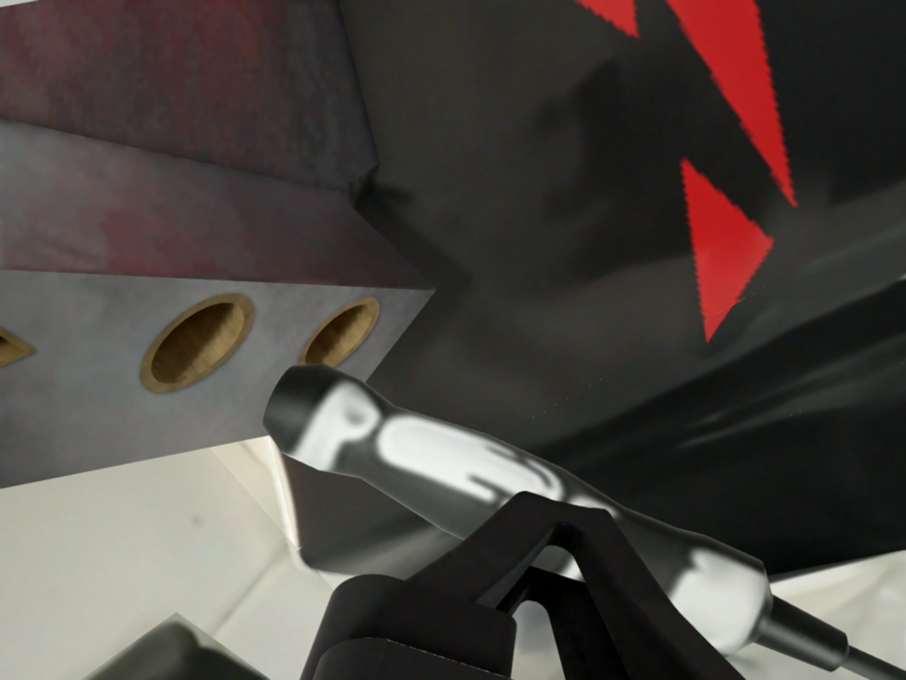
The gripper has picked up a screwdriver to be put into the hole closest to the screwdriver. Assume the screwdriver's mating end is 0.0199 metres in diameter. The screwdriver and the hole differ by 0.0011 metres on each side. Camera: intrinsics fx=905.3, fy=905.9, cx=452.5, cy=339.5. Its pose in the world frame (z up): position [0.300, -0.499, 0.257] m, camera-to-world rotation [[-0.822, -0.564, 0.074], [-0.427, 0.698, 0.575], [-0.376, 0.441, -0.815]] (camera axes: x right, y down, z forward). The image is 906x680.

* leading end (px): [279, 396]
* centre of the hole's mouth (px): [199, 343]
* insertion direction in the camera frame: [-0.68, -0.67, 0.31]
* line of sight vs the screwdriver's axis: 75.6°
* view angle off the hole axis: 61.6°
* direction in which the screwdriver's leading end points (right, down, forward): [-0.91, -0.40, 0.11]
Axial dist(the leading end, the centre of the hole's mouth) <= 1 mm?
no
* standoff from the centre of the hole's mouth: 18.4 mm
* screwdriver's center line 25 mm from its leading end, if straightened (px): [358, 484]
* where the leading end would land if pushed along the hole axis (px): [225, 336]
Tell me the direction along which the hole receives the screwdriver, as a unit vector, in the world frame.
[0.96, 0.00, -0.29]
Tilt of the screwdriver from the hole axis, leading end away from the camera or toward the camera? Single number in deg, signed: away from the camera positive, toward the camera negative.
-6.7
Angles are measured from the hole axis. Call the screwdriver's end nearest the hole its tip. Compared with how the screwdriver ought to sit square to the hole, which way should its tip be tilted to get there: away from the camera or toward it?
Away from the camera
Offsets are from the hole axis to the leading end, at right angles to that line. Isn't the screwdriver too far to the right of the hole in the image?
Yes
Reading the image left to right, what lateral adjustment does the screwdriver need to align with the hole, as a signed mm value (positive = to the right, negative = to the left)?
-5.0 mm
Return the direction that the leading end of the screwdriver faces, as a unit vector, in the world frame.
[0.98, 0.17, 0.08]
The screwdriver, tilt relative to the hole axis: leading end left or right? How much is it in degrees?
22.5° left
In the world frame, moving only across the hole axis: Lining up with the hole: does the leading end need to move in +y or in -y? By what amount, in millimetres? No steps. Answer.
0.6 mm -y
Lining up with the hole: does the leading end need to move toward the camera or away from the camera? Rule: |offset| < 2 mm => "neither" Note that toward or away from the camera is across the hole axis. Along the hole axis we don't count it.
toward
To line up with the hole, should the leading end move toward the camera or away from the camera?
toward
